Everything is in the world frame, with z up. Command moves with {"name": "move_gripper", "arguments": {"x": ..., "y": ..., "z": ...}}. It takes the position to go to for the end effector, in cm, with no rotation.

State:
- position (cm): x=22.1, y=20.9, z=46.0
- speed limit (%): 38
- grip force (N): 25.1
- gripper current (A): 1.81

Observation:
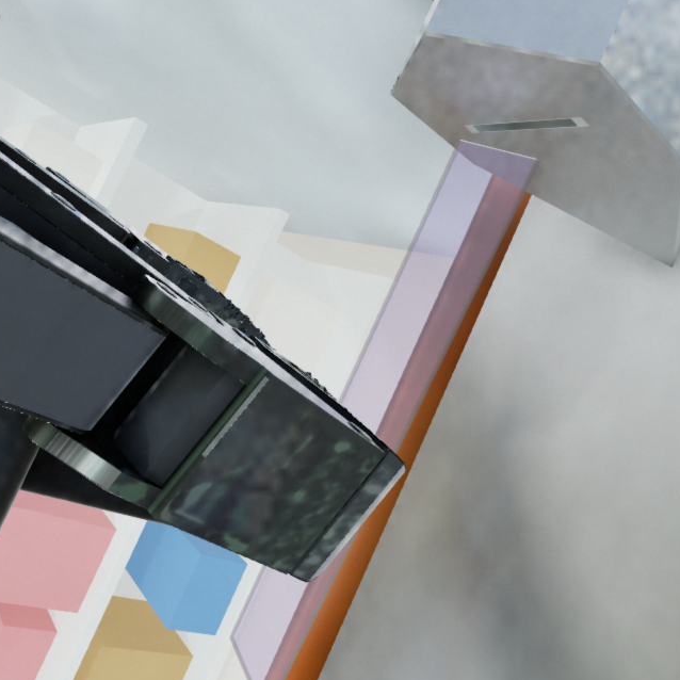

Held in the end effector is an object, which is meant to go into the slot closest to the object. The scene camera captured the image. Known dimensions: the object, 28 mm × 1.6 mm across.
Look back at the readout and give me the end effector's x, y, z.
x=22.1, y=20.9, z=46.0
